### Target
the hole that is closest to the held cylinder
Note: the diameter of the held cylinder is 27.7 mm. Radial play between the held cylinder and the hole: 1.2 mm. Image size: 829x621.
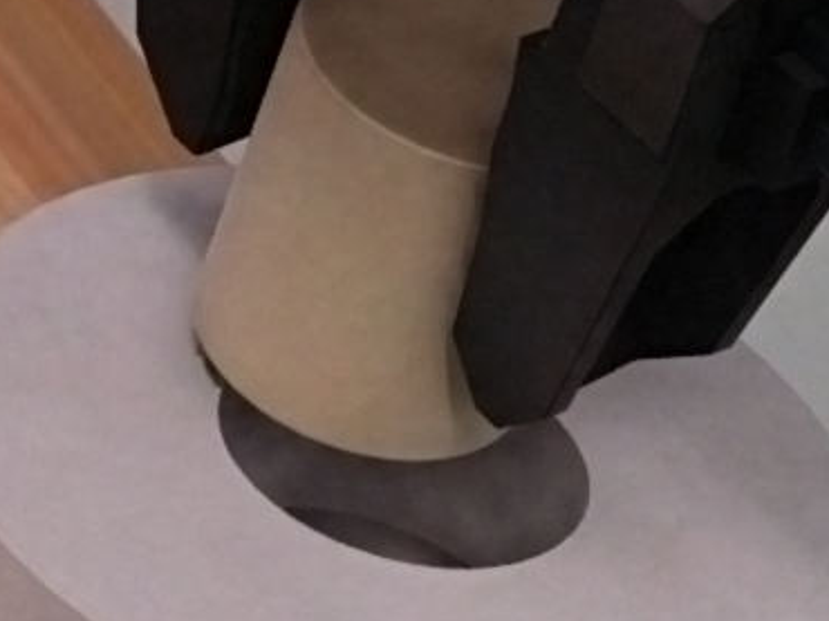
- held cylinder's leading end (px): [358, 348]
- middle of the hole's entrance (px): [404, 448]
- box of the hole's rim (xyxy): [218, 332, 588, 569]
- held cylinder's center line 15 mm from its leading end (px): [414, 203]
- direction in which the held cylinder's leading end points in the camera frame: [-0.25, 0.72, 0.64]
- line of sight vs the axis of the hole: 55.7 degrees
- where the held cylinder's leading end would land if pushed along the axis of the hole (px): [354, 362]
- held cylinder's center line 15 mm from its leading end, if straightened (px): [405, 195]
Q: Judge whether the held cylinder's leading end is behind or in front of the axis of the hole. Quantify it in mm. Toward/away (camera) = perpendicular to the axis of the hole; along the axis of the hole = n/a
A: 9.5 mm behind
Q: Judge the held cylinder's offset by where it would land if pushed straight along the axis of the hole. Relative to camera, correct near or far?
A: Near
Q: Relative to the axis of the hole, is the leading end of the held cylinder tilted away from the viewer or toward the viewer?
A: away
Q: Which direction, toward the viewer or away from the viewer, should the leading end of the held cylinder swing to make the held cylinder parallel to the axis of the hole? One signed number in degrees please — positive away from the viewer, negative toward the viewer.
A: -2.3
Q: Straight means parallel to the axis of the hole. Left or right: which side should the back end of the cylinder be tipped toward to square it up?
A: Left
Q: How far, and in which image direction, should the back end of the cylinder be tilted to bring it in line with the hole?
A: 3.0° to the left
